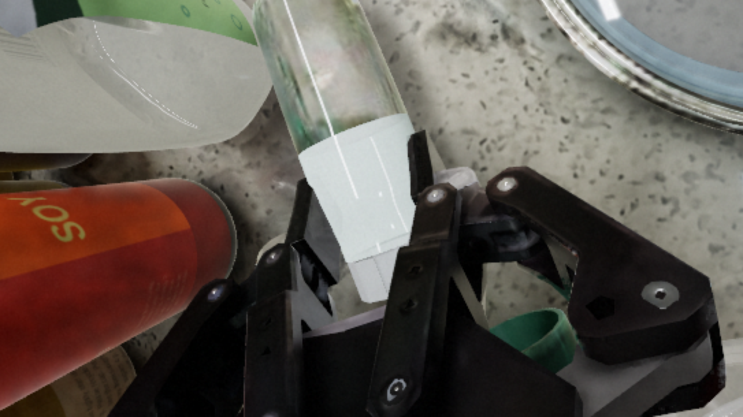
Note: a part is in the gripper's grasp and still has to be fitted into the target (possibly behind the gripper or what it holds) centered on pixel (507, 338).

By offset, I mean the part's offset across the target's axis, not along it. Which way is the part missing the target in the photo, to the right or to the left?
It's missing it to the left.
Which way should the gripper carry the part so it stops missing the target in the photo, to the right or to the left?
It should carry it to the right.
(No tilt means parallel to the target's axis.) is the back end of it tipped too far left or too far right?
right
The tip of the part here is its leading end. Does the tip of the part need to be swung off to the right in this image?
Yes.
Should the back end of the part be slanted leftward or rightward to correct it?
It should be slanted leftward.
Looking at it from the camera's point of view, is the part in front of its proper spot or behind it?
behind
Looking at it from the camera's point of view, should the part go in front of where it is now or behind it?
front
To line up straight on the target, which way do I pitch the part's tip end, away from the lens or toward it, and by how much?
Toward the lens, 3°
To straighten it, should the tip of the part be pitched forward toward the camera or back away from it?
The tip should be pitched forward toward the camera.
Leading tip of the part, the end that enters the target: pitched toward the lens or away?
Away
